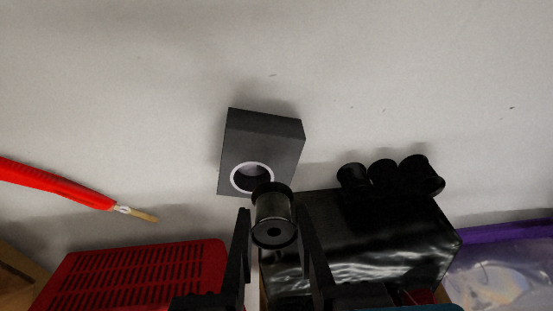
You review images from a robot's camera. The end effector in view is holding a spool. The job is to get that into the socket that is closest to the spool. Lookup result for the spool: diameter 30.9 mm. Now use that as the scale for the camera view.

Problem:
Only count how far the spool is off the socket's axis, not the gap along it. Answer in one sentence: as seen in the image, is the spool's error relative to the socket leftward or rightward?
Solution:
Its error is rightward.

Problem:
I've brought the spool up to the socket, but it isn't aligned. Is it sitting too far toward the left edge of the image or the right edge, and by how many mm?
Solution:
The right edge, 15 mm

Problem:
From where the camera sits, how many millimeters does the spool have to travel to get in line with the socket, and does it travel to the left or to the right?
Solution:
15 mm, to the left

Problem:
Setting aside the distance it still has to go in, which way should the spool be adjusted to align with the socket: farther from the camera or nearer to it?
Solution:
Farther

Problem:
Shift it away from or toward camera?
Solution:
Away

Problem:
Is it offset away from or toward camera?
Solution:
Toward
